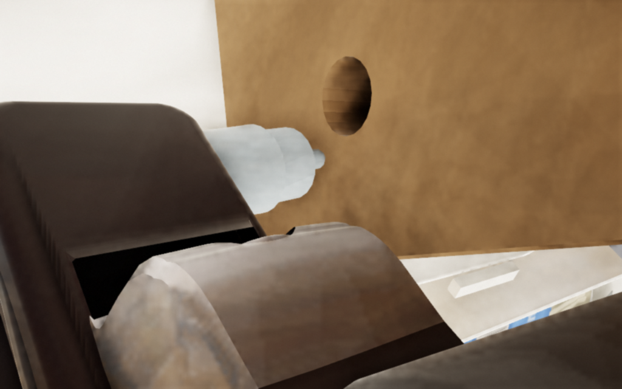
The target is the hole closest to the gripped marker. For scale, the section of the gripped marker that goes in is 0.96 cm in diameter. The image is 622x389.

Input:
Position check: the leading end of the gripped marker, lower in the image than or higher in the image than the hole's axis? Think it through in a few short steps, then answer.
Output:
Leading end at (322, 157), hole at (345, 96)
Gap along the axis ≈ 2.2 mm
Pushed straight in, it lands at (334, 157)
Its miss has a component of 61.4 px down in the image
Scale that way ≈ 7.12 px/mm
Offset = 61.4 / 7.12 = 8.6 mm
Answer: Lower

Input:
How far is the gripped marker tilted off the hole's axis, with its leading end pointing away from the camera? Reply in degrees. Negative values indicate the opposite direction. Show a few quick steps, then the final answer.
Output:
Leading end at (322, 157)
10 mm back along its center line: (270, 166)
If it were straight, that would be at (261, 158)
The difference has a component of 8.0 px toward the camera
At about 4.01 px/mm, that's 8.0 / 4.01 = 2.0 mm
Its back end leans asin(2.0 / 10) = 12° that way, so its leading end points away from the camera
Answer: +12

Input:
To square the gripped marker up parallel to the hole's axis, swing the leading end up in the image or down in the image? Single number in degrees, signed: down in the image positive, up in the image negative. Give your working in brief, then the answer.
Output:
Leading end at (322, 157)
10 mm back along its center line: (270, 166)
If it were straight, that would be at (261, 158)
The difference has a component of 6.8 px down in the image
At about 7.61 px/mm, that's 6.8 / 7.61 = 0.9 mm
Its back end leans asin(0.9 / 10) = 5° that way, so its leading end points up in the image
Answer: +5

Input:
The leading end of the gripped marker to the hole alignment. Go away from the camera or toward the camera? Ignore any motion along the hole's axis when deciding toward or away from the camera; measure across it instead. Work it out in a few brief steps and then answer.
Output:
Leading end at (322, 157), hole at (345, 96)
Gap along the axis ≈ 2.2 mm
Pushed straight in, it lands at (334, 157)
Its miss has a component of 9.5 px away from the camera
Scale that way ≈ 4.36 px/mm
Offset = 9.5 / 4.36 = 2.2 mm
Answer: Toward
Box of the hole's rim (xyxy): [322, 56, 371, 136]
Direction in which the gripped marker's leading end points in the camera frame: [0.68, -0.15, 0.72]
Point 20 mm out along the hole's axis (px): (216, 89)
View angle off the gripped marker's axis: 43 deg
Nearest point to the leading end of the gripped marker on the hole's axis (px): (333, 95)
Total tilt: 13 deg
